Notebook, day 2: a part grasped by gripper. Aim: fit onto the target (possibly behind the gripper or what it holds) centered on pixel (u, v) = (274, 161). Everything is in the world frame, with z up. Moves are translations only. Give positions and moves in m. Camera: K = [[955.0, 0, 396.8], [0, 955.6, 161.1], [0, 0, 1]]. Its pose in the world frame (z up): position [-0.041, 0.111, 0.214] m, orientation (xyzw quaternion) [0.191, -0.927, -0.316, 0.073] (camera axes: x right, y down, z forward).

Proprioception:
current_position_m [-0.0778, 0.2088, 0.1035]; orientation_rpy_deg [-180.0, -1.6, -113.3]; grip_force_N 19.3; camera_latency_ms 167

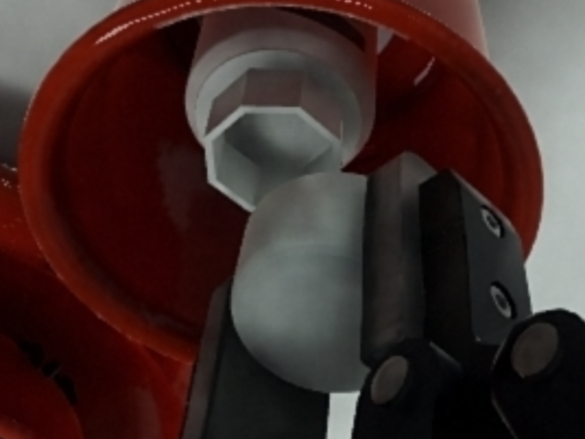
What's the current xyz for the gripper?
[-0.0778, 0.2088, 0.1035]
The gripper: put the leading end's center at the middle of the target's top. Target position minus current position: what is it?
[0.0112, 0.0087, -0.0293]
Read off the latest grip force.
19.3 N
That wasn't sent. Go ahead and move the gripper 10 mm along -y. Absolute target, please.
[-0.0778, 0.1988, 0.1035]
